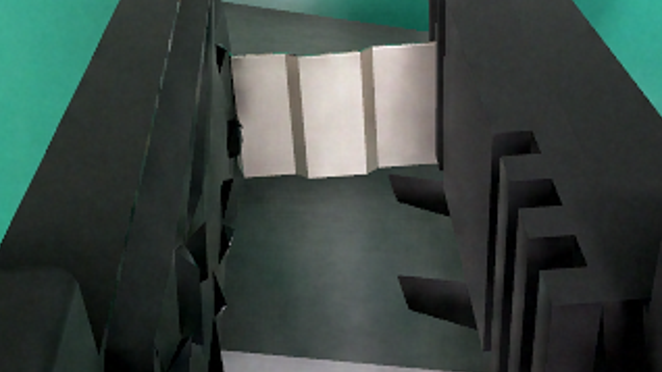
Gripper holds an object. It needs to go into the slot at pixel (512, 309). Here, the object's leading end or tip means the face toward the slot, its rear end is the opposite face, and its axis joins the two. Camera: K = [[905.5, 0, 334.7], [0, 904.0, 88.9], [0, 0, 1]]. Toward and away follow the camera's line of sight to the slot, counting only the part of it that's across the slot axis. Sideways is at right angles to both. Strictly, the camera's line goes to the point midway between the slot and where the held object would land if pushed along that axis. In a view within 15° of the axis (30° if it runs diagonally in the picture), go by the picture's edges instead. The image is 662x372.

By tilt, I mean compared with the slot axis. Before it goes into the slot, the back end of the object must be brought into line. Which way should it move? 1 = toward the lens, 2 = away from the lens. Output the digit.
1
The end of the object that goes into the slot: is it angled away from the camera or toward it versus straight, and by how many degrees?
Toward the camera, 10°
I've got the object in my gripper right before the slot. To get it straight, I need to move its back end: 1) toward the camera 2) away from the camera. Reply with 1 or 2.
1
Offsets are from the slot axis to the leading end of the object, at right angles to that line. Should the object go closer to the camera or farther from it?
Closer
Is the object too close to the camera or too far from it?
Too far
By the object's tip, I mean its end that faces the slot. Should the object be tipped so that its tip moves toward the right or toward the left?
Its tip should move toward the left.
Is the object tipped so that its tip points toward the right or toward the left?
Its tip points toward the right.
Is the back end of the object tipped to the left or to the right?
left
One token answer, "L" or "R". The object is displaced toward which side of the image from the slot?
L
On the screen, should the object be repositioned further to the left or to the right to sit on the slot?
It should be repositioned further to the right.
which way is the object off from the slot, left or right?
left
